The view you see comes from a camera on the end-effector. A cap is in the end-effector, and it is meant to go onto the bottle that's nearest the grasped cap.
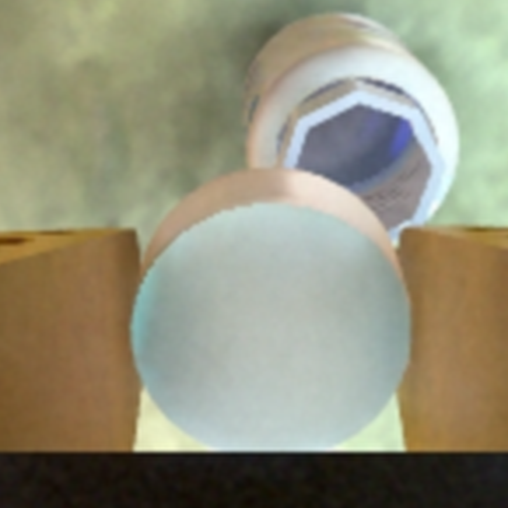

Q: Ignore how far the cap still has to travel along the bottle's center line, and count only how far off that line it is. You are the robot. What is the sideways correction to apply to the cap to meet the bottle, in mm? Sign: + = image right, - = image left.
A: +12 mm
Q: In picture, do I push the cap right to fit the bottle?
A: Yes
